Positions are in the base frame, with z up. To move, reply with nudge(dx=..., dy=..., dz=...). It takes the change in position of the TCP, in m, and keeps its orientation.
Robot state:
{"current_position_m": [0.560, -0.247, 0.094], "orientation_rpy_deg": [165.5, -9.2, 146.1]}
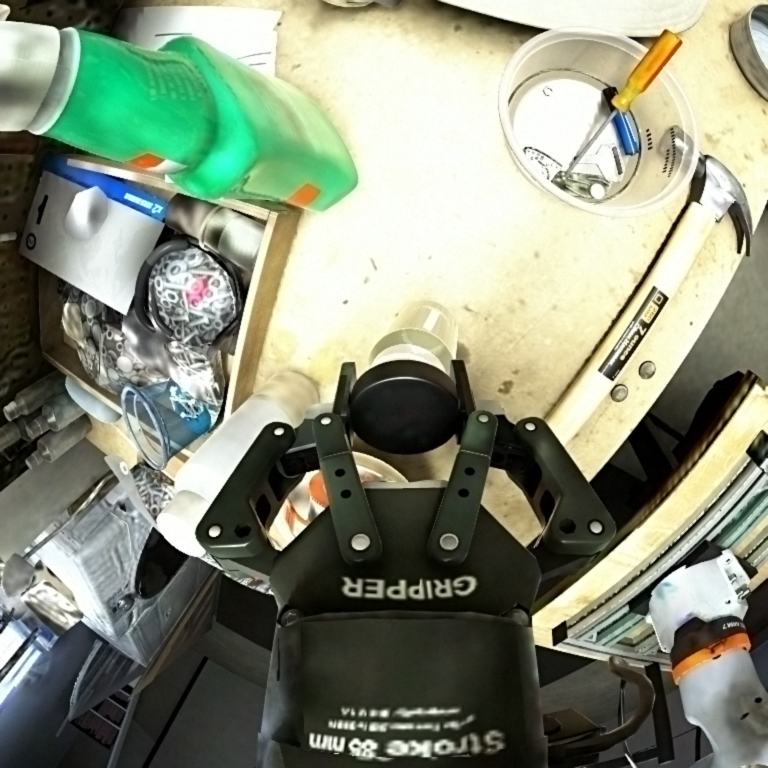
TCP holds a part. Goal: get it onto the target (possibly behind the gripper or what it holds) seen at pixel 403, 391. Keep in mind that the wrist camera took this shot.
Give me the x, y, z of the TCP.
[0.560, -0.247, 0.094]

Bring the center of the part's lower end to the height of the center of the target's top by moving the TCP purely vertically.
nudge(dx=0.000, dy=0.000, dz=-0.010)
